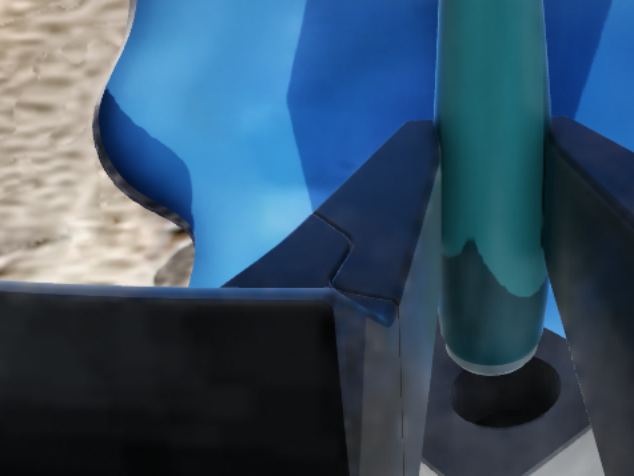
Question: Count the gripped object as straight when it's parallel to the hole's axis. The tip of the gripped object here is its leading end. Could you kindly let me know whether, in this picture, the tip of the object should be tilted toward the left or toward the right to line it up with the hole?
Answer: The tip should be tilted toward the right.
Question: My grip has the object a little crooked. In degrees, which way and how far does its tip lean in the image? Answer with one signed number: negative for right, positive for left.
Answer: 7.1°
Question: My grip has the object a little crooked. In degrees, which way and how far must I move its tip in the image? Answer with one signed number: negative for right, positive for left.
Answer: -7.1°
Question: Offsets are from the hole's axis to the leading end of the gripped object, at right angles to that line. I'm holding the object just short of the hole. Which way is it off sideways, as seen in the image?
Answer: Left.
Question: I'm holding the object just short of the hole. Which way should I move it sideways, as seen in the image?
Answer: Right.
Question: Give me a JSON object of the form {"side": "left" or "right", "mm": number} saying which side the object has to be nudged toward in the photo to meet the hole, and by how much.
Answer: {"side": "right", "mm": 1.3}
